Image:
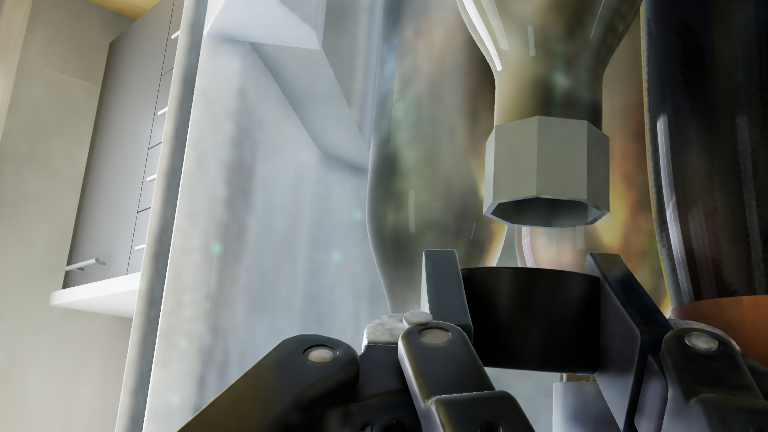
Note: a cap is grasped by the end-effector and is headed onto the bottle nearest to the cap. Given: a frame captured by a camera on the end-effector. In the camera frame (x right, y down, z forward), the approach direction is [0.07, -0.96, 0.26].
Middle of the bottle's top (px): (543, 214)
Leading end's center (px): (527, 274)
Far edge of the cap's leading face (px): (527, 280)
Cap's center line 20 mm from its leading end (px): (523, 369)
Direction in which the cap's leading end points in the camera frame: [0.07, -0.98, 0.16]
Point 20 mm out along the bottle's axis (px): (542, 310)
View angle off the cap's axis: 85°
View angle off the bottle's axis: 75°
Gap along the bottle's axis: 11.3 mm
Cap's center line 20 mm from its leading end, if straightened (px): (525, 369)
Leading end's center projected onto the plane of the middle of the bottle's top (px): (528, 223)
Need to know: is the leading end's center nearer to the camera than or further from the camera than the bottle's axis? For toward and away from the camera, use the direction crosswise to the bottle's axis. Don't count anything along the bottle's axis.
Further
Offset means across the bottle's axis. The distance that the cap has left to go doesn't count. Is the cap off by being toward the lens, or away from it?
Away from the lens, 7.5 mm.
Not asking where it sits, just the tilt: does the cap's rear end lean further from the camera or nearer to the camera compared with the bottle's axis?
Further
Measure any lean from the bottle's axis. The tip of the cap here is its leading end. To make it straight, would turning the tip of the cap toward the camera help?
No
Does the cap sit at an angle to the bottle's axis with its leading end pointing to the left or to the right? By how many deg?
Right, 1°
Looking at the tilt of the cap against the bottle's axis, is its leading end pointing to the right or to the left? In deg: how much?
Right, 1°
